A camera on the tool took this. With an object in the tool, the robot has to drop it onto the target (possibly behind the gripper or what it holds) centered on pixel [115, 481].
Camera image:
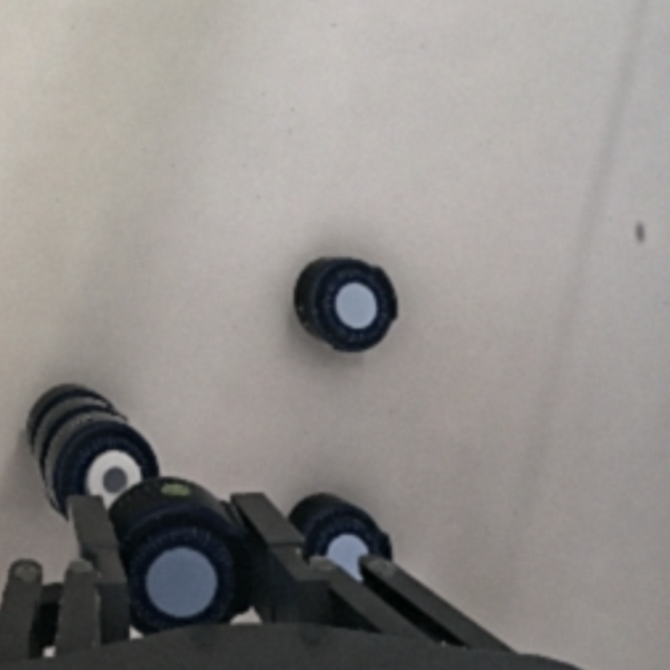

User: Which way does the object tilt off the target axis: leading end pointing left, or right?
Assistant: right

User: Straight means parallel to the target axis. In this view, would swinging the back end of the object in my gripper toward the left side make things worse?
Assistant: Yes

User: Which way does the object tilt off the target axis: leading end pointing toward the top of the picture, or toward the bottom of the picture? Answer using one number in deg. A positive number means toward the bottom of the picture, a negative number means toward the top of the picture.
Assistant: -13

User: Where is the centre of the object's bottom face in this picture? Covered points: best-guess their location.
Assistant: (170, 542)

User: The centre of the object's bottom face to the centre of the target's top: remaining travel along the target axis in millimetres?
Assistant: 37 mm

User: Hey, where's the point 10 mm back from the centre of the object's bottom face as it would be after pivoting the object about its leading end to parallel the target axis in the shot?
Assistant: (189, 563)

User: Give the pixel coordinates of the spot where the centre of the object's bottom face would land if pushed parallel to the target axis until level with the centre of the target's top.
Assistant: (115, 482)
